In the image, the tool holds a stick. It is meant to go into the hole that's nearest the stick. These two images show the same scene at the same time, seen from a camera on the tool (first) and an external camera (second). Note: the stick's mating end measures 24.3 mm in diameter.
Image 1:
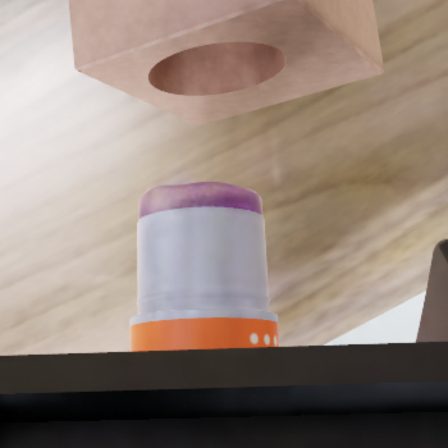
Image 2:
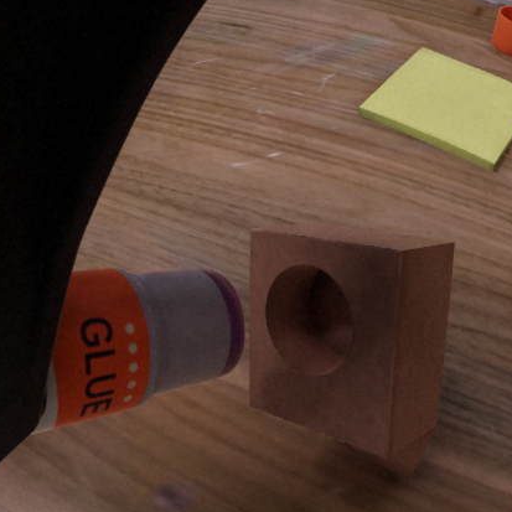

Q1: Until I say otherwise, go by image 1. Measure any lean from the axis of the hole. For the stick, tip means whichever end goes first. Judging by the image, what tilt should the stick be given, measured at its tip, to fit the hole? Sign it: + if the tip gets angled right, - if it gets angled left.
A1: -4.7°
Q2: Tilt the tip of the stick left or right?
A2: Left
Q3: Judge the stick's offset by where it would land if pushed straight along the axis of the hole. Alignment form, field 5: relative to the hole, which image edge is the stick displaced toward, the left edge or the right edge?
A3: Left edge
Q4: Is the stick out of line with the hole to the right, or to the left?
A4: left
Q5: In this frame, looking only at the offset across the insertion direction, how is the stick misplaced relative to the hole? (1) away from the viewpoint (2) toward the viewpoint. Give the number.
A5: 2
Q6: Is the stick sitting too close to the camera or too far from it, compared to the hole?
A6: Too close
